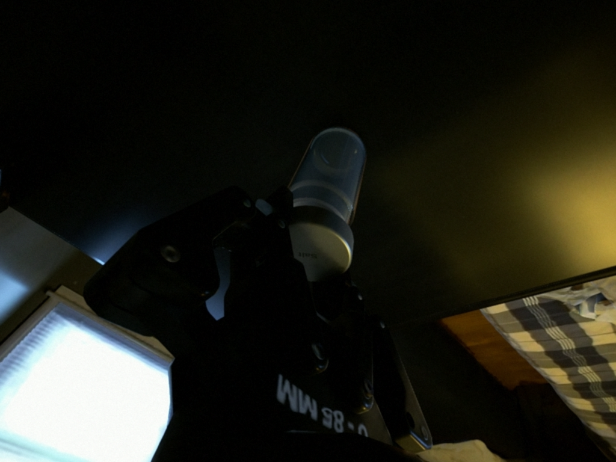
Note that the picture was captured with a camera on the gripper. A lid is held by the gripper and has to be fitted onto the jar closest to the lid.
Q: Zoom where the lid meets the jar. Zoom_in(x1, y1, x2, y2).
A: zoom_in(230, 160, 370, 300)
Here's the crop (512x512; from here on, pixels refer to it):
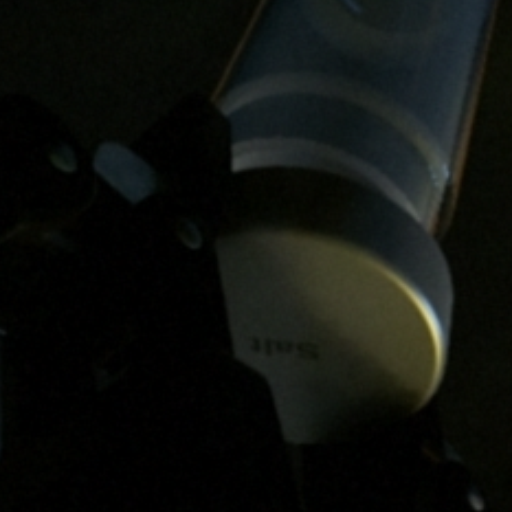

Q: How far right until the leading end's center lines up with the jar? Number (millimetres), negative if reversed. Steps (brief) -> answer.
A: Leading end at (301, 282), jar at (316, 194)
Gap along the axis ≈ 19.7 mm
Pushed straight on, it lands at (329, 198)
Its miss has a component of 13.3 px right
Scale that way ≈ 6.24 px/mm
Offset = 13.3 / 6.24 = 2.1 mm
Final answer: -2.1

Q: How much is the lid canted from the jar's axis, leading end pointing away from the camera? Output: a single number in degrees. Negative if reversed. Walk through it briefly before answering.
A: Leading end at (301, 282)
10 mm back along its center line: (289, 331)
If it were straight, that would be at (285, 330)
The difference has a component of 0.8 px closer to the camera
At about 4.69 px/mm, that's 0.8 / 4.69 = 0.2 mm
Its back end leans asin(0.2 / 10) = 1° that way, so its leading end points farther from the camera
Final answer: 1

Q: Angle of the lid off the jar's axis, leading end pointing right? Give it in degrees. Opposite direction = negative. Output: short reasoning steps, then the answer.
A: Leading end at (301, 282)
10 mm back along its center line: (289, 331)
If it were straight, that would be at (285, 330)
The difference has a component of 3.9 px right
At about 7.07 px/mm, that's 3.9 / 7.07 = 0.6 mm
Its back end leans asin(0.6 / 10) = 3° that way, so its leading end points left
Final answer: -3

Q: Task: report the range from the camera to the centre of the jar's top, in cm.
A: 17.9 cm
